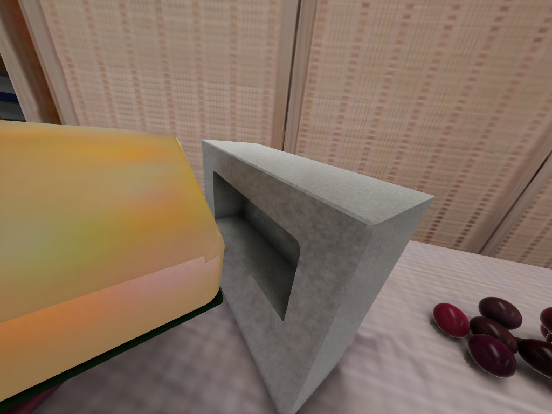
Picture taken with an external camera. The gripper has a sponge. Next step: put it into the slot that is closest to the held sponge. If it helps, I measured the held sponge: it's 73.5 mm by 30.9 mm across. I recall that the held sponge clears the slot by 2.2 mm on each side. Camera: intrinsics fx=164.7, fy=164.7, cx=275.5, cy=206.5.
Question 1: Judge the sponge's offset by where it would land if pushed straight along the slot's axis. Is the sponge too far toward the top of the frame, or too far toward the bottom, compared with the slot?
Too far toward the top
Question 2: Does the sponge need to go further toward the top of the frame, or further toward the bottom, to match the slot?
Further toward the bottom
